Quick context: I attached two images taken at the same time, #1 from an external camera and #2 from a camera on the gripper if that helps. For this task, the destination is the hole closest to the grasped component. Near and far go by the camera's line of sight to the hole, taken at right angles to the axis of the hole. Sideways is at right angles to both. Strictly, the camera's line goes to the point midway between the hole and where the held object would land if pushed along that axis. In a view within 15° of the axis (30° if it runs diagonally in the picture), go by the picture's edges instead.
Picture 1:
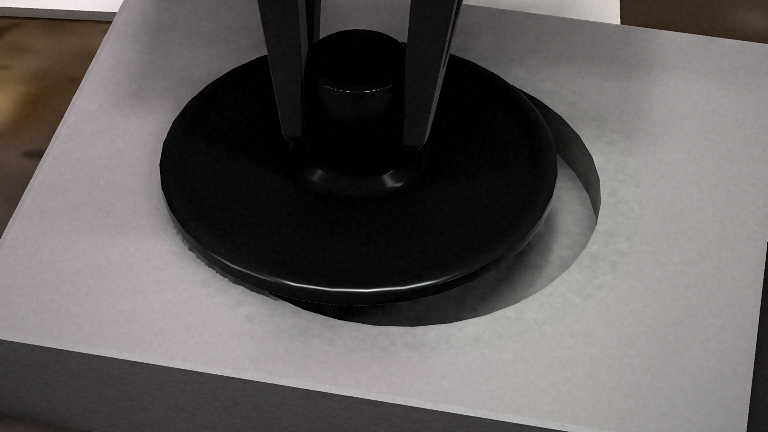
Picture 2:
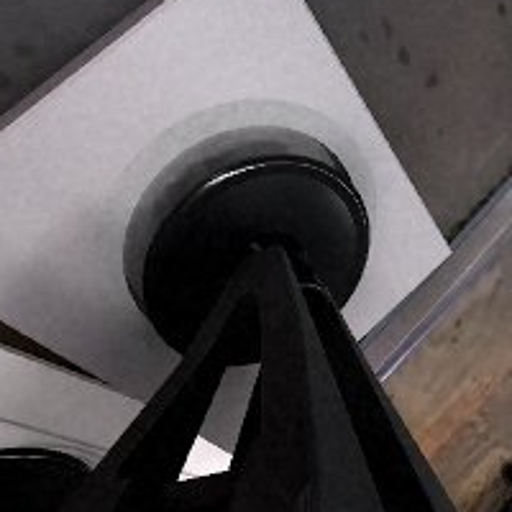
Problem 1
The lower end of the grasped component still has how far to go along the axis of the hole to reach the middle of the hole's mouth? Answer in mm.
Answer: 0.7 mm
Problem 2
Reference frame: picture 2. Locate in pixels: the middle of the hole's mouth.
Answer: (252, 243)
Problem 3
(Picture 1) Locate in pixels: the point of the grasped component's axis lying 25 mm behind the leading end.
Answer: (357, 66)
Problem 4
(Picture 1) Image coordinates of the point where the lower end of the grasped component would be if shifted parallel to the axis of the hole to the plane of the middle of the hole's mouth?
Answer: (358, 173)
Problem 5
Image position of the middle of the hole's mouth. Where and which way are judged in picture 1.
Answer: (400, 184)
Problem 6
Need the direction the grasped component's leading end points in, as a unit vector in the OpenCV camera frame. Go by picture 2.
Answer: [-0.43, -0.37, 0.82]
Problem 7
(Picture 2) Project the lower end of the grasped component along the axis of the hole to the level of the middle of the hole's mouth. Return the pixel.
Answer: (264, 262)
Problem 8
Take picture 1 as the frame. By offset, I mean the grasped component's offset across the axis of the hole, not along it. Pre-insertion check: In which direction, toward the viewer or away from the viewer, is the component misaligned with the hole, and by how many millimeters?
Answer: Away from the viewer, 3.2 mm
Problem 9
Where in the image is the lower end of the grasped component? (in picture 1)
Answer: (358, 170)
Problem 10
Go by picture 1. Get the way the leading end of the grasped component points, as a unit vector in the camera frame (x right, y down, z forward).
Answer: [0.00, 0.75, 0.66]
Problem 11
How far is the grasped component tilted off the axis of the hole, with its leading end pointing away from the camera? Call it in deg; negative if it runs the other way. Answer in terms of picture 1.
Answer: -1
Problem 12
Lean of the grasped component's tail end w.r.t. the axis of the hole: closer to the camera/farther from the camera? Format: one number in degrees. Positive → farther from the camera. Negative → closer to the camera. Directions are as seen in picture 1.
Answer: 1
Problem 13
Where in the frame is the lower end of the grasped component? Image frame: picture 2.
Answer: (264, 263)
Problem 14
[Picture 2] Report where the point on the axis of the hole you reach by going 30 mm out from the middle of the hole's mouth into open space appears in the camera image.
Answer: (291, 297)
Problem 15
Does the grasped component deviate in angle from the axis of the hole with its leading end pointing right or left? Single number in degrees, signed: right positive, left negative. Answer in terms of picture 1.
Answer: 1
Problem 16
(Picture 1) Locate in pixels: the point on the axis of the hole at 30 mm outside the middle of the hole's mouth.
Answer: (402, 60)
